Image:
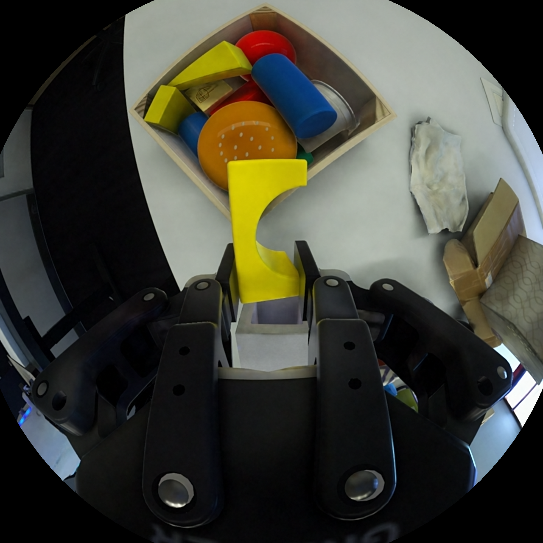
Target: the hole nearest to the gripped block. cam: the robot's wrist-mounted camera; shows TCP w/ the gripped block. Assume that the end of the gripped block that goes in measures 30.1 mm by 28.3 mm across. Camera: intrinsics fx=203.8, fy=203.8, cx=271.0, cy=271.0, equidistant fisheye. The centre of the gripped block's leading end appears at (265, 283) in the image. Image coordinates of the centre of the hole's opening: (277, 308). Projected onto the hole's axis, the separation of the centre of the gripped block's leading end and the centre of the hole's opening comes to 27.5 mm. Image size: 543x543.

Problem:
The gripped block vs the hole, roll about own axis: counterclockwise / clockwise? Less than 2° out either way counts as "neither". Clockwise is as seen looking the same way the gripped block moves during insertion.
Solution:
Counterclockwise
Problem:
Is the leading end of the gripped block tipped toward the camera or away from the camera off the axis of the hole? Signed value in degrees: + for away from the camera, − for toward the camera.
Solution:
+6
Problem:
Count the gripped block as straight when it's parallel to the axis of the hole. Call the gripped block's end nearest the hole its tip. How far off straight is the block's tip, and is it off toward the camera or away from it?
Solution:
6°, away from the camera
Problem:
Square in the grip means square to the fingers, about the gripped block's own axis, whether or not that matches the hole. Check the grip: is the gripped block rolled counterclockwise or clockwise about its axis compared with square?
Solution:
Counterclockwise
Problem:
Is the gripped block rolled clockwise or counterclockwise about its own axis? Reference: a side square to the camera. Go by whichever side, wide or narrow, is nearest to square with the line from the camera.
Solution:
Counterclockwise
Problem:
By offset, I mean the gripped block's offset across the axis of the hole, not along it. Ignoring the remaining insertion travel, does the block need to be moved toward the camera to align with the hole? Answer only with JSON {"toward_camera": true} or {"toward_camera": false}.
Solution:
{"toward_camera": false}
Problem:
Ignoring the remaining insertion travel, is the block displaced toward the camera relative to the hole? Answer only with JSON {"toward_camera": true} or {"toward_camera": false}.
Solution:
{"toward_camera": true}
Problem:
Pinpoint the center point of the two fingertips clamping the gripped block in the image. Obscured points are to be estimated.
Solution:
(267, 258)
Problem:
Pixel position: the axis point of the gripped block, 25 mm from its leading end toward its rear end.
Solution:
(263, 237)
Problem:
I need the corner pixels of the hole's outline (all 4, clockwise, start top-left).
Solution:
(256, 295), (299, 295), (303, 324), (250, 324)
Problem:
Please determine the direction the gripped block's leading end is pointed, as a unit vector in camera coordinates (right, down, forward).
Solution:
[0.02, 0.86, 0.51]
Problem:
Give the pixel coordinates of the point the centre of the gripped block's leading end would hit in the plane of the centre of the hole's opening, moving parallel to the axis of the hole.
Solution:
(267, 325)
